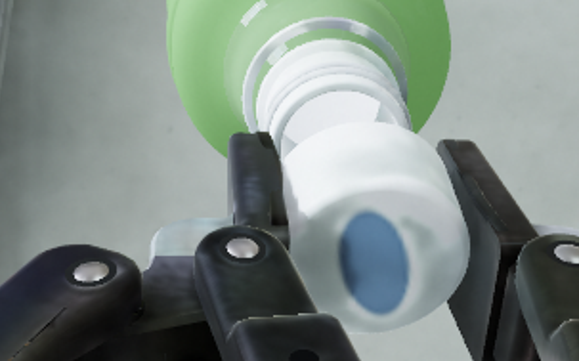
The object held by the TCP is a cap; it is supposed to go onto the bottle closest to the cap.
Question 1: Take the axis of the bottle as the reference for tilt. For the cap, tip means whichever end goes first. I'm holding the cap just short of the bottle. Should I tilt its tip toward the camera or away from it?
Away from the camera.
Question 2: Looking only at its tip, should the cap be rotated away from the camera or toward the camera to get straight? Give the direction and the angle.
Away from the camera, 7.3°
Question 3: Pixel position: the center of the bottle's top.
[341, 148]
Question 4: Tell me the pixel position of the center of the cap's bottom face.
[358, 199]
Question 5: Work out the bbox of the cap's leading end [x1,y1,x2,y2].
[267, 121, 449, 271]
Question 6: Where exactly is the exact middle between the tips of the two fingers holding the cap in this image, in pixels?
[347, 189]
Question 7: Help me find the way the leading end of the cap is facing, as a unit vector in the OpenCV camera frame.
[-0.08, -0.55, 0.83]
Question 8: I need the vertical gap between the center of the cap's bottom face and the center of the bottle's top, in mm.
21
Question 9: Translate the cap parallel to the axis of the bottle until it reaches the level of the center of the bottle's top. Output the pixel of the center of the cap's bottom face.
[340, 147]
